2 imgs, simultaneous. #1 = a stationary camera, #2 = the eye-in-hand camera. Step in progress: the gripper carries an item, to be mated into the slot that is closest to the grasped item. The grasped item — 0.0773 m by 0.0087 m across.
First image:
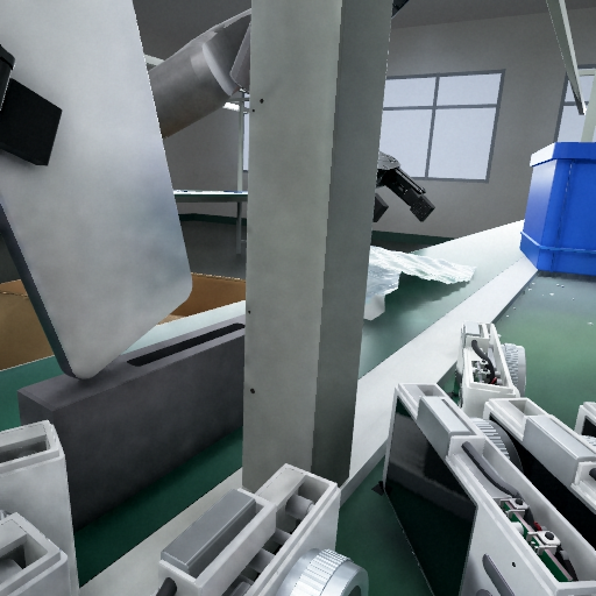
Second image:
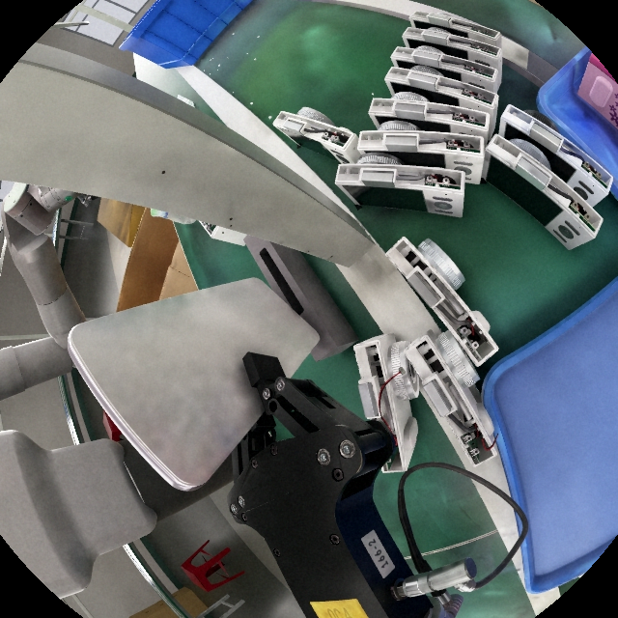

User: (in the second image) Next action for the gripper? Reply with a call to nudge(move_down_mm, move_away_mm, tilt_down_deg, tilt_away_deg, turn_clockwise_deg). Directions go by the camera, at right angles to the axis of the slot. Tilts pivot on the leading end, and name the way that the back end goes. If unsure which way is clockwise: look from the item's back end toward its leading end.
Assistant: nudge(-25.4, 18.5, -11, 14, 9)
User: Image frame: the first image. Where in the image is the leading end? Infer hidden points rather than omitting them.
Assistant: [139, 333]
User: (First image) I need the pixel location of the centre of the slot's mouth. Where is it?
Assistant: [194, 341]
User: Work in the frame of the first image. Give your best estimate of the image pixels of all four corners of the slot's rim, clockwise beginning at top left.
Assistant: [124, 361], [237, 322], [249, 325], [137, 367]
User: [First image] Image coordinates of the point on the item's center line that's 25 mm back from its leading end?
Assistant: [125, 286]
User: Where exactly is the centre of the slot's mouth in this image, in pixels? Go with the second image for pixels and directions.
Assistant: [280, 279]
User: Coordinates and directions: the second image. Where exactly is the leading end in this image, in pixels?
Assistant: [286, 308]
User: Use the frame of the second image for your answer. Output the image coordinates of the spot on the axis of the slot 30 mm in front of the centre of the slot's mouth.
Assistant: [259, 276]
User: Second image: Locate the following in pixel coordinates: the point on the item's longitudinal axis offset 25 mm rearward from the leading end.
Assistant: [274, 315]
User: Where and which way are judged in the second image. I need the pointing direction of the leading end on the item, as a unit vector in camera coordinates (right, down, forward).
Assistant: [0.28, -0.21, 0.94]
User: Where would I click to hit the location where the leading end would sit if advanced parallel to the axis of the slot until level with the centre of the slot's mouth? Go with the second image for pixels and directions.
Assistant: [294, 308]
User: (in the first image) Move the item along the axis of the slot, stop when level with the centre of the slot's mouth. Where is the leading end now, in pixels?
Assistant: [140, 357]
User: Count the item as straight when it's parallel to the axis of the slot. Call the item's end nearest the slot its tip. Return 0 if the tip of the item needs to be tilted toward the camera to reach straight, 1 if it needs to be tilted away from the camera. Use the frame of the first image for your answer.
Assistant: 0
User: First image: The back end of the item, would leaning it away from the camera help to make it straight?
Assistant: Yes
